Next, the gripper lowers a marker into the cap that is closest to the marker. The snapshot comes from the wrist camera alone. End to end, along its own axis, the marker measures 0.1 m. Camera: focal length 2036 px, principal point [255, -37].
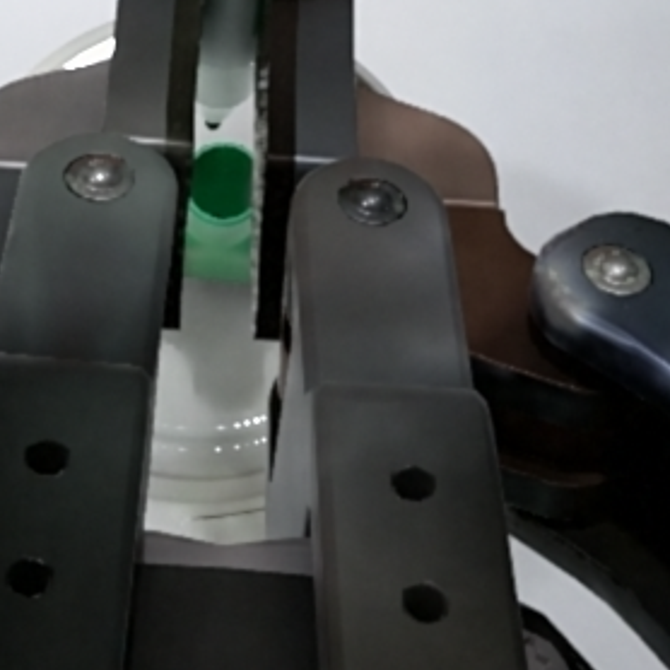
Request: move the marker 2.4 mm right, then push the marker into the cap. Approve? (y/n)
No. Swing the marker's back end 12 degrees toward the bottom of the picture, pivoting on its leading end. Then make that move, and push it straight in.

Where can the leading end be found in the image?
[211, 130]

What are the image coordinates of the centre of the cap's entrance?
[223, 182]

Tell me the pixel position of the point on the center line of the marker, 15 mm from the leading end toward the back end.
[219, 69]

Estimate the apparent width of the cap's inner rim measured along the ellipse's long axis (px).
75

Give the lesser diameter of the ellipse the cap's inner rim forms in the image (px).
73

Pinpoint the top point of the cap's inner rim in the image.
[224, 145]

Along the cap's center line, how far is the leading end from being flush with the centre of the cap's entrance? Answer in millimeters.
Hard to tell when looking along the axis: about 15 to 42 mm. A look from the side would settle it.

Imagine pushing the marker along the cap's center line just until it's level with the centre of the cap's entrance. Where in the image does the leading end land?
[205, 182]
